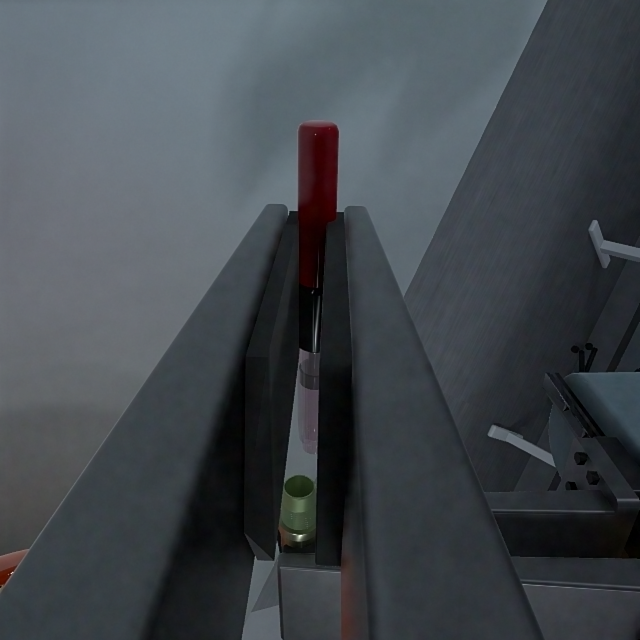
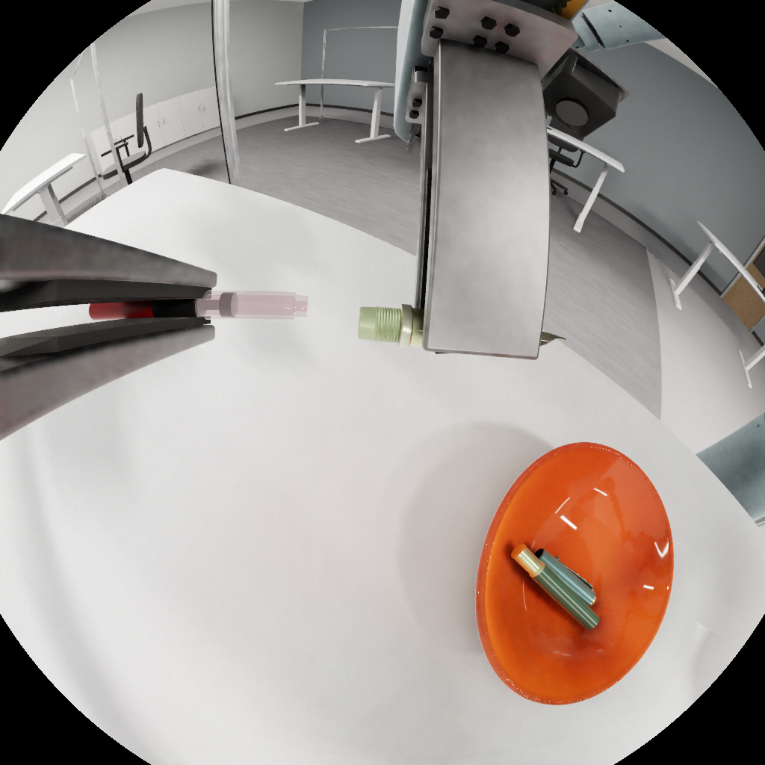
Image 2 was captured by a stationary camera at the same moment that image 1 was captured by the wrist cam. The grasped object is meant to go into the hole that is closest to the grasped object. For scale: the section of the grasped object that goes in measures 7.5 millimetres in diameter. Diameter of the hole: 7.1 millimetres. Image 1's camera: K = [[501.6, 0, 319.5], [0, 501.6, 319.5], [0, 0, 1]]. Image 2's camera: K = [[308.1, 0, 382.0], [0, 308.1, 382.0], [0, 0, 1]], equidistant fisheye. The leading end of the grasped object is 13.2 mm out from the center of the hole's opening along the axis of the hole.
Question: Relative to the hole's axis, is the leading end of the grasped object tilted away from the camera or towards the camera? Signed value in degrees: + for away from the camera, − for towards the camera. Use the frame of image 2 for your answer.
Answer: 6
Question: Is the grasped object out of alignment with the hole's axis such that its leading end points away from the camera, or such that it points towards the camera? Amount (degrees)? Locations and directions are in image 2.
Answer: 6° away
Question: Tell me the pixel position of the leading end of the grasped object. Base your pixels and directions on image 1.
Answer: [313, 445]
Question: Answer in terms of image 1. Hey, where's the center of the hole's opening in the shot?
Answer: [299, 486]
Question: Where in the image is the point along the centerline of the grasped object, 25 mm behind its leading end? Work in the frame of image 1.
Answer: [315, 359]
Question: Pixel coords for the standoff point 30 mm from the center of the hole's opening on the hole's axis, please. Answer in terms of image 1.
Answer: [298, 383]
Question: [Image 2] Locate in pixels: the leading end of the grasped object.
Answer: [308, 306]
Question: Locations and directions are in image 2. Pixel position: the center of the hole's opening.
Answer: [359, 322]
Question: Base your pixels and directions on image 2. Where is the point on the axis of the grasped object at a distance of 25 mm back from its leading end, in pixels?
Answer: [216, 304]
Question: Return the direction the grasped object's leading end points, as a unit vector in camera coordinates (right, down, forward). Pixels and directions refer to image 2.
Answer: [0.99, 0.04, 0.16]
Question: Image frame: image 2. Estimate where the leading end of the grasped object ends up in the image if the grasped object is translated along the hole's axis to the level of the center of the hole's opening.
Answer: [360, 309]
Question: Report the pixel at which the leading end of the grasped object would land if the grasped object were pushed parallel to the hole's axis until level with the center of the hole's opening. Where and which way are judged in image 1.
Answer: [313, 487]
